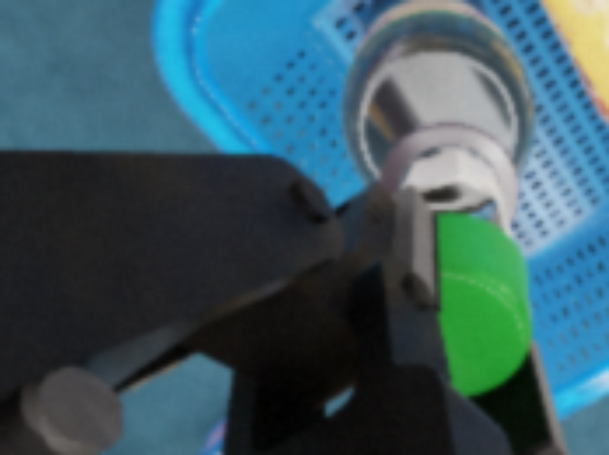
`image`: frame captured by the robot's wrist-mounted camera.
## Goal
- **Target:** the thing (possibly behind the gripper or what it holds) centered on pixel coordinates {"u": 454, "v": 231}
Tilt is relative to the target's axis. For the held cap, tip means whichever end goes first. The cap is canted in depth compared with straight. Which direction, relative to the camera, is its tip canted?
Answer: Toward the camera
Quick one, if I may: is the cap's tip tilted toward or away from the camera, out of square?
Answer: Toward
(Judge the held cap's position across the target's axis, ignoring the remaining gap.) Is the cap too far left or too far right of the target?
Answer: left
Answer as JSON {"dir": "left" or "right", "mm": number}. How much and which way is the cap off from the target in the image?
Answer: {"dir": "left", "mm": 1.8}
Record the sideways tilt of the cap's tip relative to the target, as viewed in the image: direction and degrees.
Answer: Right, 7°
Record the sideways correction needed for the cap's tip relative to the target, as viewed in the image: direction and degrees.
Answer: Left, 7°
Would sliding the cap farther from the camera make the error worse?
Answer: Yes
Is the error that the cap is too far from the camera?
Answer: Yes
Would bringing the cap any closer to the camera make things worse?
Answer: No
